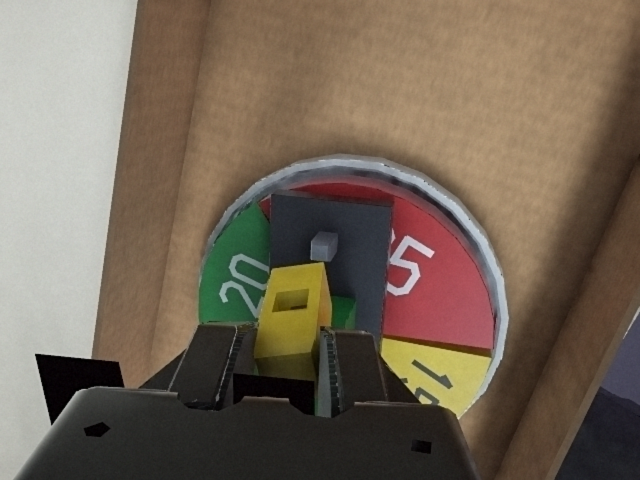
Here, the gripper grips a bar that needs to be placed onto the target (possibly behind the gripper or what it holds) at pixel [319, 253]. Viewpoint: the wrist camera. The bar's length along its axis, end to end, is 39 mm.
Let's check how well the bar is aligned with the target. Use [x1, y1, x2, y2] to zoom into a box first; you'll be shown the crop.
[210, 210, 380, 380]
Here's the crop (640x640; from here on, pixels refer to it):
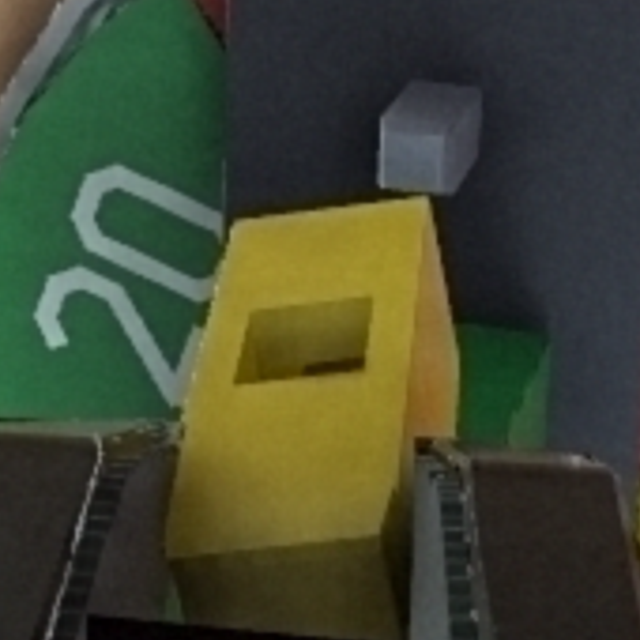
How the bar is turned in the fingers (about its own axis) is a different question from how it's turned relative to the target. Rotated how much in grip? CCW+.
+13.2°
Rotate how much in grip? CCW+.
-13.2°
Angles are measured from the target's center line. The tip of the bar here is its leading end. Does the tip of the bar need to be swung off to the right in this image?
Yes.
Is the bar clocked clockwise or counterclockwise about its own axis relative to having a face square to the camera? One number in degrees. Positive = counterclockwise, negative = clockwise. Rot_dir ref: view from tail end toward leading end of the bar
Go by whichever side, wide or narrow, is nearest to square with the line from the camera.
18.3
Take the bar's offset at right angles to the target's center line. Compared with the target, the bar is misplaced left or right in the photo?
Right
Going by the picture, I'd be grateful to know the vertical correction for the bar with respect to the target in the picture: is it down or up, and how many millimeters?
Up, 0.8 mm
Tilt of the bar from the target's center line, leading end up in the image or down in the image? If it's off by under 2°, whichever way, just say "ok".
up
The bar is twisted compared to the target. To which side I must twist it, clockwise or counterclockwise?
Clockwise
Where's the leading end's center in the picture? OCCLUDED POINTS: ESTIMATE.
(348, 293)
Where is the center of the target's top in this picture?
(412, 162)
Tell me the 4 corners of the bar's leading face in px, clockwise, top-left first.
(232, 219), (428, 194), (460, 365), (271, 387)
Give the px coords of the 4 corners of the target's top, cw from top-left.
(379, 125), (448, 133), (444, 200), (376, 191)
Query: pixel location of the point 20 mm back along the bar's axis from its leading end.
(323, 448)
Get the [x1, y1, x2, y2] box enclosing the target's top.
[376, 125, 448, 200]
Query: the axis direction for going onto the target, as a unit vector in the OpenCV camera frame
[0.23, -0.30, 0.93]
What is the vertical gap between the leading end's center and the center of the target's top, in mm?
26.5
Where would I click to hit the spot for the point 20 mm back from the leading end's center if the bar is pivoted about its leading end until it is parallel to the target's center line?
(267, 410)
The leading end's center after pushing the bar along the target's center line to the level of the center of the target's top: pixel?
(430, 173)
